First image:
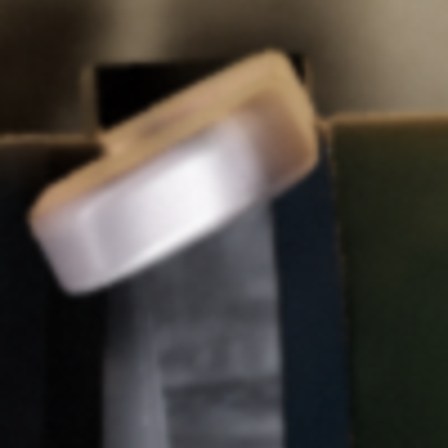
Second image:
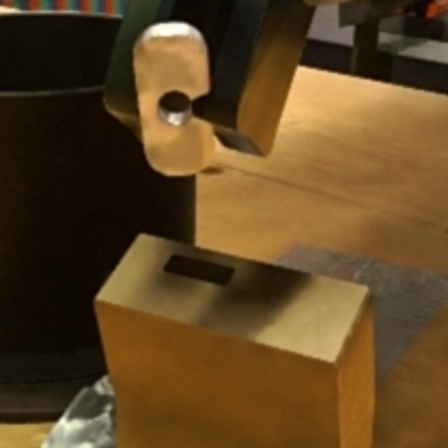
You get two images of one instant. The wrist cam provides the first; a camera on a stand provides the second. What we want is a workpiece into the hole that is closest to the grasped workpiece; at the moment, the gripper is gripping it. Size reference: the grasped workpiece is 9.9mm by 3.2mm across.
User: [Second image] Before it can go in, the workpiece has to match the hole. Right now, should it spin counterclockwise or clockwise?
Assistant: clockwise

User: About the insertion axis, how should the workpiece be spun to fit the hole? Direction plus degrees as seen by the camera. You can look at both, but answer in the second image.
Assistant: CW 25°

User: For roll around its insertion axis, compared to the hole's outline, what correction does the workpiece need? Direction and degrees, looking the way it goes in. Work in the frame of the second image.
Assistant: Clockwise 25°

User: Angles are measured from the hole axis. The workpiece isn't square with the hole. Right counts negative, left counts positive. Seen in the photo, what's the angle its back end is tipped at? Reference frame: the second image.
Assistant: -2°

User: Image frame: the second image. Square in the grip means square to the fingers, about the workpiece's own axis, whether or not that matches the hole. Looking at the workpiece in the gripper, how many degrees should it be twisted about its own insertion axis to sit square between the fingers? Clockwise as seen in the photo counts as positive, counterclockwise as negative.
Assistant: 25°
